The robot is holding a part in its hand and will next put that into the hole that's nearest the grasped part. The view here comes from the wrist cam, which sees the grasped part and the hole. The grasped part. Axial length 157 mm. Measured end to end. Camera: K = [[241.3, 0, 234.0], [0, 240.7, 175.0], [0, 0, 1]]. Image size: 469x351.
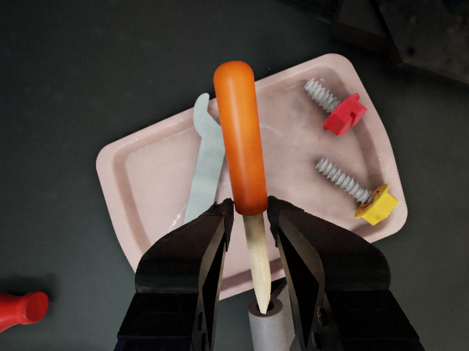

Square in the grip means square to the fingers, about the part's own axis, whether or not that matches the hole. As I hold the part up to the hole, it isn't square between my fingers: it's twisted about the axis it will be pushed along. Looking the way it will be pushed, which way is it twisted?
Clockwise
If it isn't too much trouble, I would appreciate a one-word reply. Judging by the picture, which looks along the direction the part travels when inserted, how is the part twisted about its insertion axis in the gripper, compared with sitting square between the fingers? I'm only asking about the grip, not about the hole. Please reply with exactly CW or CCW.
CW
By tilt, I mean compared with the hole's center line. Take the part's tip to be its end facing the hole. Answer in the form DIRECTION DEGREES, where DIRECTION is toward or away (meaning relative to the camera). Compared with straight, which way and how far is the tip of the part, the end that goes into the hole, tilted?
away 18
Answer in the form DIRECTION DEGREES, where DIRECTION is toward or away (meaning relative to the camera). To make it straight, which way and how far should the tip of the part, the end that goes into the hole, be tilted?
toward 18
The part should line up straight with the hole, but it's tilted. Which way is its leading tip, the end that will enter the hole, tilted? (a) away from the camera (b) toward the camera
a
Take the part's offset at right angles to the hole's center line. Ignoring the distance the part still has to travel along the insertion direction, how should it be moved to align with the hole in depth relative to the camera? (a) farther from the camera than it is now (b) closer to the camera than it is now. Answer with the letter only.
a
